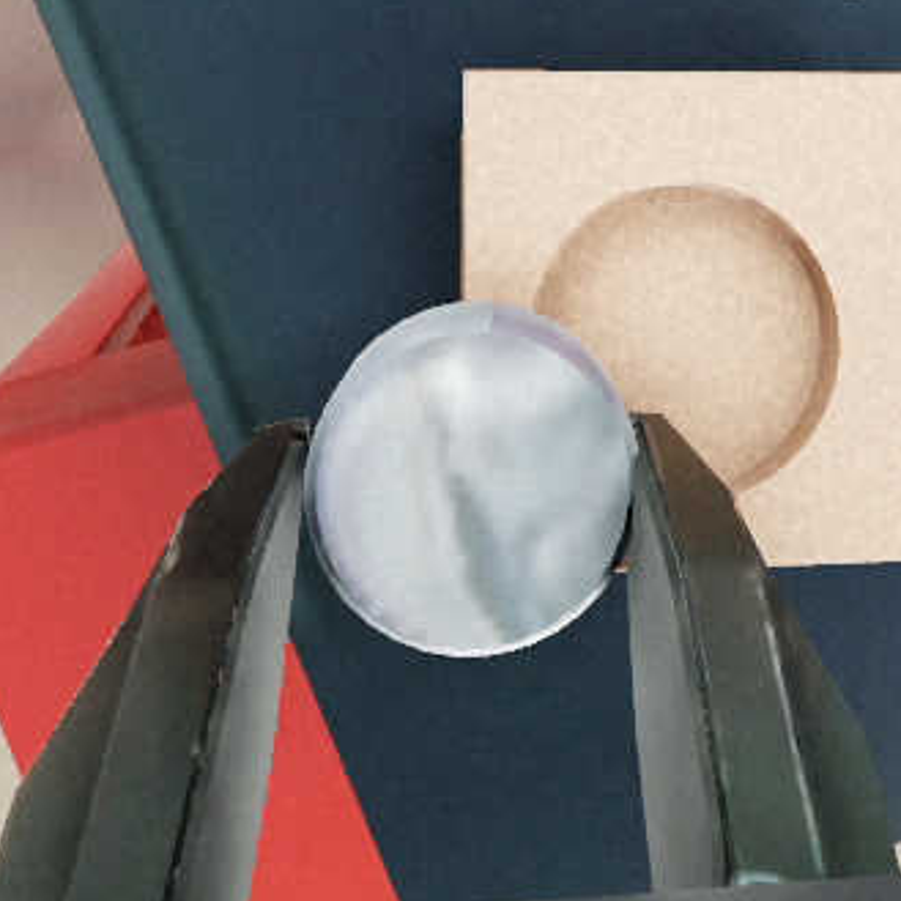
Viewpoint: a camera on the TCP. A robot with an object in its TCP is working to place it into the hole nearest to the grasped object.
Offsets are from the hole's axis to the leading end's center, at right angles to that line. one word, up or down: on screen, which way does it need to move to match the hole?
up
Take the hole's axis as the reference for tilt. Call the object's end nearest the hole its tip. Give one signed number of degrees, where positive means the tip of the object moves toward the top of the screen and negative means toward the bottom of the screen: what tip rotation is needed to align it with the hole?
-7
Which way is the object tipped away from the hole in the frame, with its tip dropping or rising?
rising
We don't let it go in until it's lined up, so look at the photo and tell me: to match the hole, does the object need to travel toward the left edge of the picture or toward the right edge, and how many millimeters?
Toward the right edge, 26.7 mm
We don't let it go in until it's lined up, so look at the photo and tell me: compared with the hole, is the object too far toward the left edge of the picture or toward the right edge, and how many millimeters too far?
Toward the left edge, 26.7 mm
